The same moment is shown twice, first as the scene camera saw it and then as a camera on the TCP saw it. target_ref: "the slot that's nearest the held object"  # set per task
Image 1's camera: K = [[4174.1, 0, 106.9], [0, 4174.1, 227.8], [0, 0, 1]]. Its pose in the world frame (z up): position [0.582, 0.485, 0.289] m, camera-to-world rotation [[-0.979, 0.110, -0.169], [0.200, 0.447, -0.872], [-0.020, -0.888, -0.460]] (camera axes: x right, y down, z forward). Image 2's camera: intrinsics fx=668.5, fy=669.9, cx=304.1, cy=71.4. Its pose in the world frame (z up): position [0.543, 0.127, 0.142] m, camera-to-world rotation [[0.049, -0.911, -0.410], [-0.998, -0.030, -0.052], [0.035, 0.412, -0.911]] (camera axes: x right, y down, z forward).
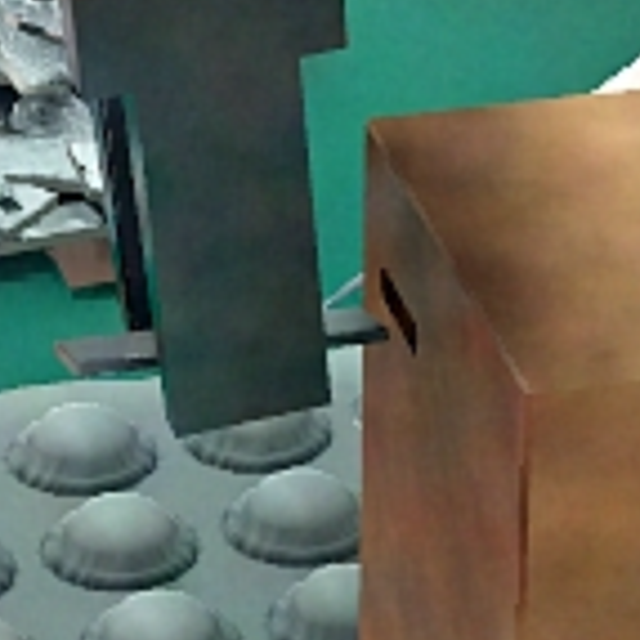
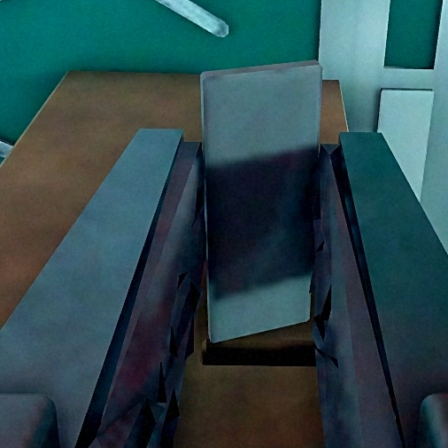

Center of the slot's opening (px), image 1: [399, 310]
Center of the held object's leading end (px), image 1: [374, 323]
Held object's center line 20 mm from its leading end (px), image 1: [181, 345]
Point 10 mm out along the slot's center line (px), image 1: [303, 322]
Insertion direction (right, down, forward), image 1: [0.98, -0.11, 0.17]
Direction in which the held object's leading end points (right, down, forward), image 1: [0.98, -0.11, 0.18]
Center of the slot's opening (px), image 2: [261, 352]
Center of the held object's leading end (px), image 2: [259, 328]
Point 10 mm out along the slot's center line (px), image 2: [263, 282]
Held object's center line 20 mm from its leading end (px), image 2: [261, 177]
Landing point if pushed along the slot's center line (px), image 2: [259, 345]
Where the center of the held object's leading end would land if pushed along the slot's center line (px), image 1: [399, 320]
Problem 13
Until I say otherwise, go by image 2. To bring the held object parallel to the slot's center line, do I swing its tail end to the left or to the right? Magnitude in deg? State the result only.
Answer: 0.7° right
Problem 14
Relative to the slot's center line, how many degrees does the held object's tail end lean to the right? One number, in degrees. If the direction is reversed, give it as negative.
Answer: -0.7
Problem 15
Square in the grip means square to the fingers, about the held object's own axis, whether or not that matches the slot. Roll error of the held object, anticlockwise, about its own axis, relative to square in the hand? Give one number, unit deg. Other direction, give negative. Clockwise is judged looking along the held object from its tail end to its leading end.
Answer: 17.1
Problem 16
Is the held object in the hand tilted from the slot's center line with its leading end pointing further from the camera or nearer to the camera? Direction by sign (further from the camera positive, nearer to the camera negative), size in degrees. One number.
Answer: 0.6
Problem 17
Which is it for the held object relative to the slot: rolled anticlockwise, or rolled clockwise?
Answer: Anticlockwise
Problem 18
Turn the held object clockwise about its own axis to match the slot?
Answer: Yes
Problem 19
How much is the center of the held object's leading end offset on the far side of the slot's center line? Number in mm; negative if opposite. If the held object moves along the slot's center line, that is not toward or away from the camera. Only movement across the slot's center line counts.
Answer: 1.0
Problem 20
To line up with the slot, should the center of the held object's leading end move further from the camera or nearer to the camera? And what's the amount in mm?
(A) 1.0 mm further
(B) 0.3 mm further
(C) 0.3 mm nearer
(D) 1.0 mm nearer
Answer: D
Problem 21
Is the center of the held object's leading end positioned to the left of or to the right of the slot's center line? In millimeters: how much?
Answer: 0.3 mm left
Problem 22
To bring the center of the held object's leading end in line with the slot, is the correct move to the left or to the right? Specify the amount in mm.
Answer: 0.3 mm right
